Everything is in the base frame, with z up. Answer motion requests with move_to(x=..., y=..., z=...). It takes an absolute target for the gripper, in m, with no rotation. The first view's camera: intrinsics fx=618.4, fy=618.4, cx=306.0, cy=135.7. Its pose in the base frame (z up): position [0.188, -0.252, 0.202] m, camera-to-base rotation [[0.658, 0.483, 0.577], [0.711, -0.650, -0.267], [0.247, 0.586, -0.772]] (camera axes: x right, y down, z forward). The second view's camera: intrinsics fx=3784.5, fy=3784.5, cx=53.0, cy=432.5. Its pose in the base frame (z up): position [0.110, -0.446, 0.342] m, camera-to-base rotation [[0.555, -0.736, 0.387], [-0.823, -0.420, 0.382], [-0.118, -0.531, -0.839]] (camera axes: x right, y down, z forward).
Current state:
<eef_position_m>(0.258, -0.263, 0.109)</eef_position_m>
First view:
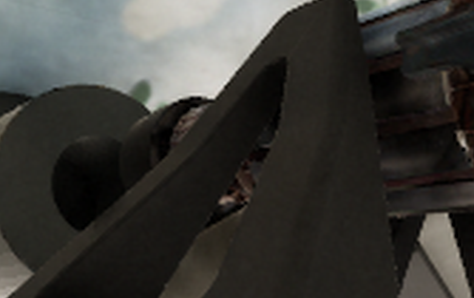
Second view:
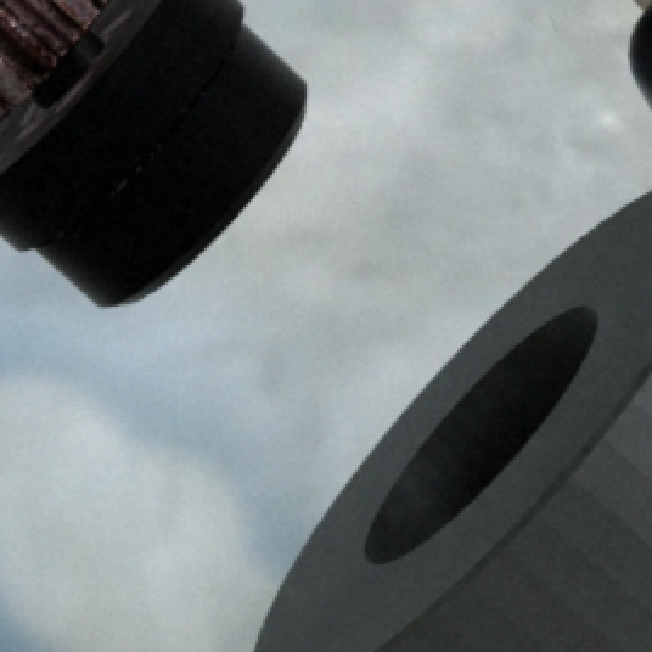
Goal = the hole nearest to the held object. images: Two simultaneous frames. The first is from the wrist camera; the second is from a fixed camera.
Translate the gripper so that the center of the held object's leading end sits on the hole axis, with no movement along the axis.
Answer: move_to(x=0.258, y=-0.263, z=0.109)
